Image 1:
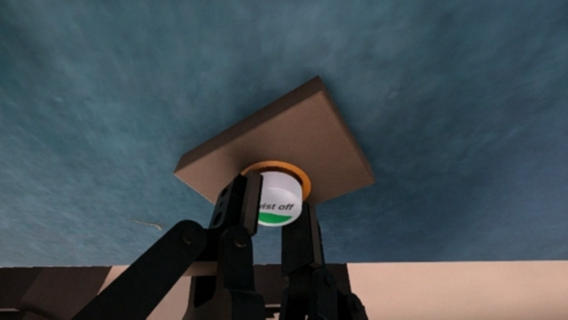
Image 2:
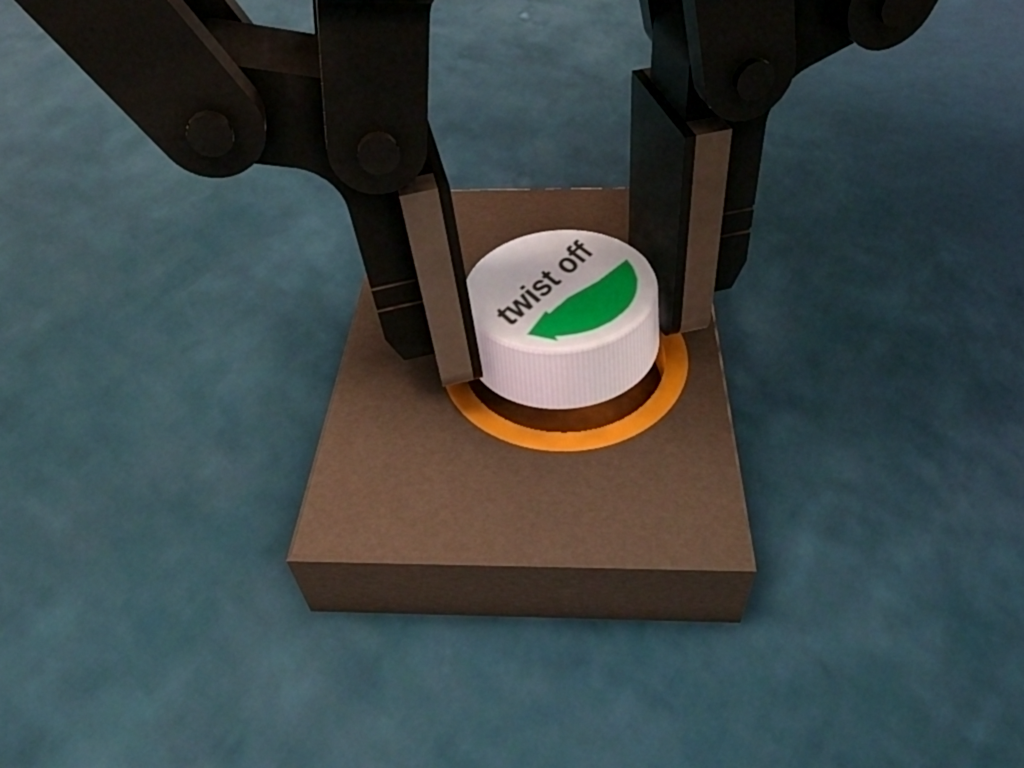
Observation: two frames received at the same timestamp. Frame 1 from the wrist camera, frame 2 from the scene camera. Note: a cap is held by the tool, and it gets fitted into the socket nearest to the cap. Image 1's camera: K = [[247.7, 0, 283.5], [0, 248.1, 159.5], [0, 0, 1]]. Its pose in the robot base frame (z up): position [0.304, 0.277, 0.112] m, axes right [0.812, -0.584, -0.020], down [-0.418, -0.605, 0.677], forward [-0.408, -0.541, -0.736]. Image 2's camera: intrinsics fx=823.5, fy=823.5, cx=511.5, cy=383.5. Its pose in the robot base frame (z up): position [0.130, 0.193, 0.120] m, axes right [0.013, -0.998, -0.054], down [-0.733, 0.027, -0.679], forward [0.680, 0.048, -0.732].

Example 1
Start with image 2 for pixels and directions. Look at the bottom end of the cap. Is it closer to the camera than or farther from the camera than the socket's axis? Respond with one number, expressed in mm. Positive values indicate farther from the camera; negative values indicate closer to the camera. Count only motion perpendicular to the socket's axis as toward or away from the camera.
0.0

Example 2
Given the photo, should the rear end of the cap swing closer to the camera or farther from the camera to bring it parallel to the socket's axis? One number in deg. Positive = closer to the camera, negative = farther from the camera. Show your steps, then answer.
If it were straight, the cap would be seen about 46° from end-on
It's seen about 48° from end-on
Its rear end leans 48 - 46 = 2° farther from the camera, so its leading end points closer to the camera
=> 2

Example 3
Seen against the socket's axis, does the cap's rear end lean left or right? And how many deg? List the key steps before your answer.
Leading end at (562, 340)
10 mm back along its center line: (559, 295)
If it were straight, that would be at (562, 296)
The difference has a component of 2.4 px left
At about 6.07 px/mm, that's 2.4 / 6.07 = 0.4 mm
Its rear end leans asin(0.4 / 10) = 2° that way, so its leading end points right
=> 2 deg left
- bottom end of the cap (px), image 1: (273, 192)
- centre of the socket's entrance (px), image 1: (273, 187)
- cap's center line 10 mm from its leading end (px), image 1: (272, 205)
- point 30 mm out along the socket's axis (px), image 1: (270, 233)
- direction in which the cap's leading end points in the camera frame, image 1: [0.01, -0.64, 0.77]
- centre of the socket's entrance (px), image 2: (563, 354)
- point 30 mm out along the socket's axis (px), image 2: (561, 213)
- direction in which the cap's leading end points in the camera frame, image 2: [0.09, 0.71, 0.70]
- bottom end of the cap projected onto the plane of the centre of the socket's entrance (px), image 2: (562, 354)
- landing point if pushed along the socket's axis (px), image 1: (273, 187)
